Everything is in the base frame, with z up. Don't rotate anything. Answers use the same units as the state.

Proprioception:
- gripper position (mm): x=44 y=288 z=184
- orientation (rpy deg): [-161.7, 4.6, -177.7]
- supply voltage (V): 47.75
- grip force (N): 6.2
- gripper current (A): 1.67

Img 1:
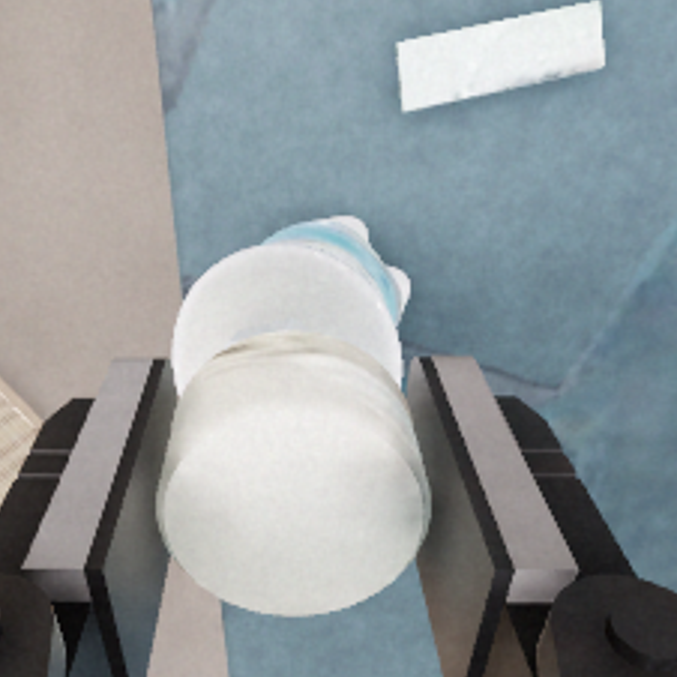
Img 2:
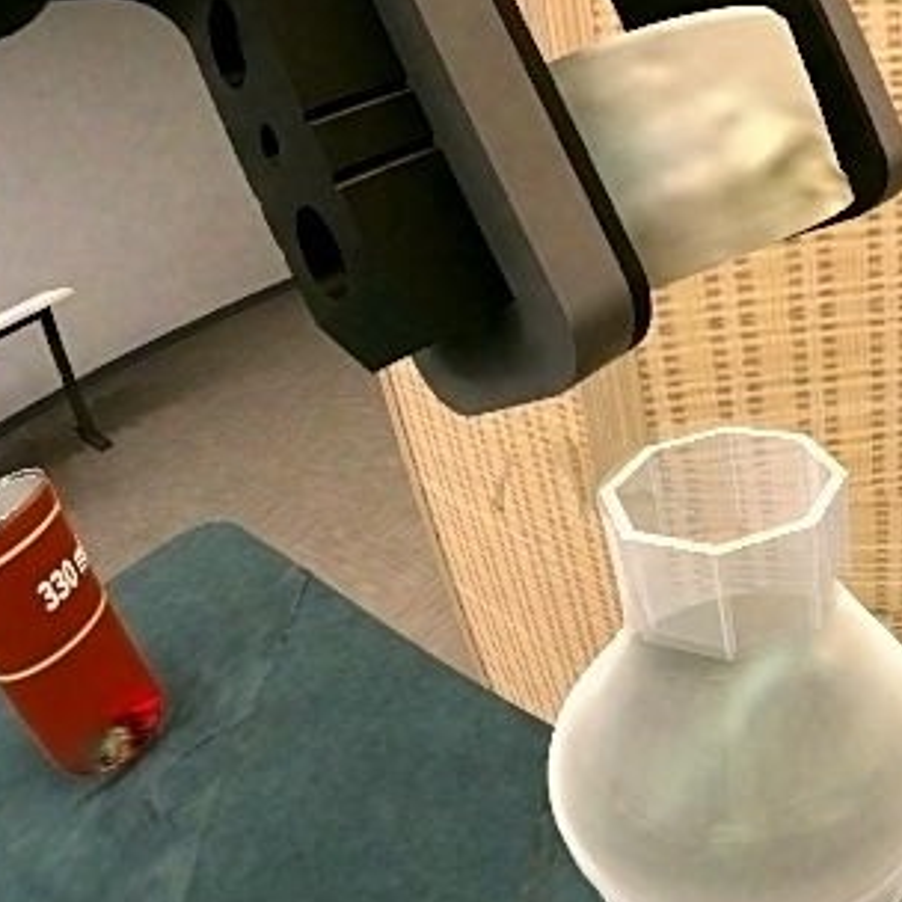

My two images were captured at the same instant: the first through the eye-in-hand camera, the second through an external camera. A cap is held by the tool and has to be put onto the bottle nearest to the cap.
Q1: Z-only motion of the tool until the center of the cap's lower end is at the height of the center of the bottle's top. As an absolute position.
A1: x=44 y=288 z=158
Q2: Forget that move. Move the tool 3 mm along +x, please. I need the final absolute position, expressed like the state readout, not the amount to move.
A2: x=47 y=288 z=184
